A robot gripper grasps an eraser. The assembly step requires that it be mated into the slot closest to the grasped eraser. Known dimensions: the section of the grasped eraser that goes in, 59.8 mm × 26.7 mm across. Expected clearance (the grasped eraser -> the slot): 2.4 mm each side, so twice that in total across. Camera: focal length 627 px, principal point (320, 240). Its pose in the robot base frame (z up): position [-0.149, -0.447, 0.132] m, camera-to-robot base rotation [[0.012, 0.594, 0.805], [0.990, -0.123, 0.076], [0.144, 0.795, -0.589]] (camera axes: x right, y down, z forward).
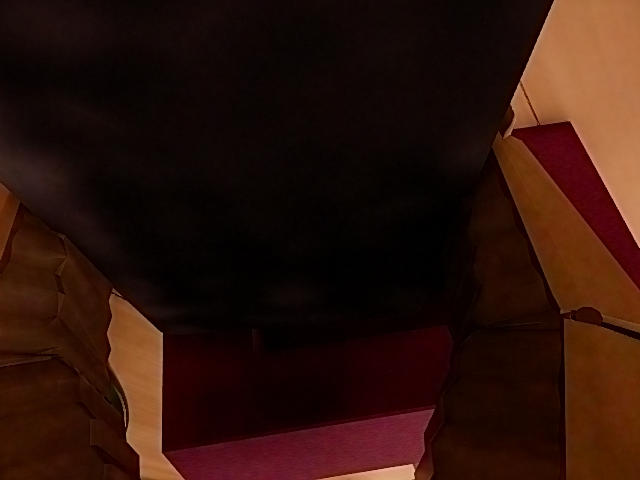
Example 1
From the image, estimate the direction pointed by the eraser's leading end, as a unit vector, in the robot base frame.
[0.98, 0.06, -0.20]
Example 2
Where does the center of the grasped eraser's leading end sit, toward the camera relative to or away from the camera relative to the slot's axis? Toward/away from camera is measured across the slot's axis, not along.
toward
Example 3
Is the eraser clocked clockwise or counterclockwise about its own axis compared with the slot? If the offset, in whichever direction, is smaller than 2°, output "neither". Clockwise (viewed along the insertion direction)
clockwise
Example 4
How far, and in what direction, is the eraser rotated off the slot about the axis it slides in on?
4 degrees clockwise
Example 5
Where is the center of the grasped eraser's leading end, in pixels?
(290, 272)
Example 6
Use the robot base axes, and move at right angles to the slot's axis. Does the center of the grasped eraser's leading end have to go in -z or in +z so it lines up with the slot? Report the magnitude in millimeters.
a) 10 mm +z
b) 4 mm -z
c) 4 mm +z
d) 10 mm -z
b
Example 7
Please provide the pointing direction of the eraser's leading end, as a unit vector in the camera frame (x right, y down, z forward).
[0.04, 0.42, 0.91]
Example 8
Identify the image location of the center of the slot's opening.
(372, 280)
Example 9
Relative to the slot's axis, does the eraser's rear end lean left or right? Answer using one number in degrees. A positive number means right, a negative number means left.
0
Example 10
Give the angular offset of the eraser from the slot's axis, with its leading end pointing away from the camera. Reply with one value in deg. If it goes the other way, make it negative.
11
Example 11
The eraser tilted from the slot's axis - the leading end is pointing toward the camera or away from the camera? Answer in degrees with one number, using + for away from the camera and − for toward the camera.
11
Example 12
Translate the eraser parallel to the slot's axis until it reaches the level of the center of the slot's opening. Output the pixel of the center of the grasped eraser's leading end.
(296, 305)
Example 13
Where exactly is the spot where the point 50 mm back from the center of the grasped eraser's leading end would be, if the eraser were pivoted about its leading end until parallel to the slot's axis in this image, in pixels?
(260, 112)
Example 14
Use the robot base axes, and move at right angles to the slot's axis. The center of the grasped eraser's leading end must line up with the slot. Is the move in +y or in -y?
+y
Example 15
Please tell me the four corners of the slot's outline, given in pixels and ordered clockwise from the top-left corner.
(244, 250), (477, 215), (513, 314), (253, 354)
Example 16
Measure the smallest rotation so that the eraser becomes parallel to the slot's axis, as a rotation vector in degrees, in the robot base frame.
[1, -11, -1]
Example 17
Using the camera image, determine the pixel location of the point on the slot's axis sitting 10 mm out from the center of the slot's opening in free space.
(372, 259)
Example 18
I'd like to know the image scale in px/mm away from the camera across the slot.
3.3
